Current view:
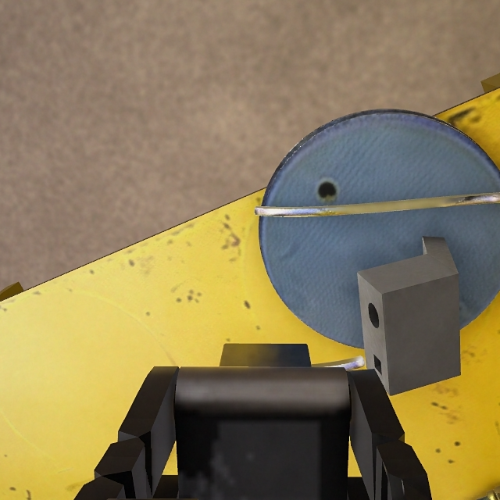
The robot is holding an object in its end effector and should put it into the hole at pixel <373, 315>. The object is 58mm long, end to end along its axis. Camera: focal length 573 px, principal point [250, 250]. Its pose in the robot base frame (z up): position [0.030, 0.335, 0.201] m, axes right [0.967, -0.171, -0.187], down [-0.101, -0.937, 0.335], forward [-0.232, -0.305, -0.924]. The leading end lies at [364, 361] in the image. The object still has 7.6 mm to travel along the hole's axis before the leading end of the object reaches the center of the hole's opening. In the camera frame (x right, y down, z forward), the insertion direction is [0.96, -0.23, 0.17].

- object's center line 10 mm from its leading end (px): [330, 365]
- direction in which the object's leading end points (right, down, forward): [0.99, -0.10, 0.13]
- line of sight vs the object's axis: 73°
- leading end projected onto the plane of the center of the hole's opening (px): [388, 354]
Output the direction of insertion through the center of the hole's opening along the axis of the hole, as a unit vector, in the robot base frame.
[0.91, 0.00, -0.41]
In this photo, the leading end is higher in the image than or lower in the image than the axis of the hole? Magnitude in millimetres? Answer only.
lower, 12.0 mm
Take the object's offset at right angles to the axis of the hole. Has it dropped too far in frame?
Yes
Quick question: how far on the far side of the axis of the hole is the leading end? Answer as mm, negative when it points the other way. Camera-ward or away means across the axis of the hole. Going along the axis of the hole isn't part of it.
-1.9
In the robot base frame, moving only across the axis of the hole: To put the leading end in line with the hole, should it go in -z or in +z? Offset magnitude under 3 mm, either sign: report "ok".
-z
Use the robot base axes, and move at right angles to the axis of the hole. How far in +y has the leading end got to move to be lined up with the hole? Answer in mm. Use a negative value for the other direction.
9.5
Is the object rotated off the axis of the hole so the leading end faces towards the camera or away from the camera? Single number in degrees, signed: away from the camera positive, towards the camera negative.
-1
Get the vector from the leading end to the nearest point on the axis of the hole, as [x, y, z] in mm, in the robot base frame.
[-3.2, 9.5, -7.0]
